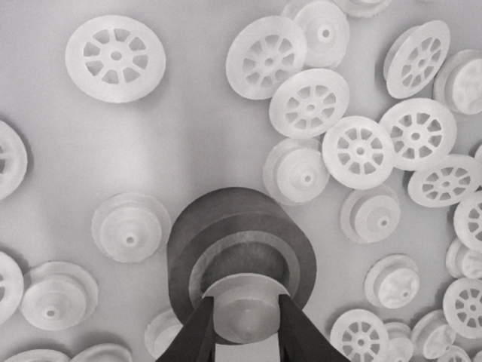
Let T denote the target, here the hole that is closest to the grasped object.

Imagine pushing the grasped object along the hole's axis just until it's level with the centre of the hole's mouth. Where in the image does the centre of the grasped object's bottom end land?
(240, 288)
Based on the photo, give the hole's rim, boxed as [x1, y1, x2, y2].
[200, 241, 289, 321]
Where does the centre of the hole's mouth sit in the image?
(246, 283)
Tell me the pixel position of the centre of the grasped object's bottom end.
(245, 302)
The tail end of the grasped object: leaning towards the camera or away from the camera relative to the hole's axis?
away
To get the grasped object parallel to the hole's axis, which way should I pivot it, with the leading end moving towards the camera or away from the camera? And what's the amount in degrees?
10° away
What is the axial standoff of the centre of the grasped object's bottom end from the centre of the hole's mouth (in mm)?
7.9
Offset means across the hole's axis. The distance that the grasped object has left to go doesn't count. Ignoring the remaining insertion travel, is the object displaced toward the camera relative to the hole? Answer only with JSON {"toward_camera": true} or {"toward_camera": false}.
{"toward_camera": false}
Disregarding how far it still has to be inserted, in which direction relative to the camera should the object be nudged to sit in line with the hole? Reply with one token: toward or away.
toward
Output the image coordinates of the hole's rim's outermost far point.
(259, 317)
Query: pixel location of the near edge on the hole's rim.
(231, 245)
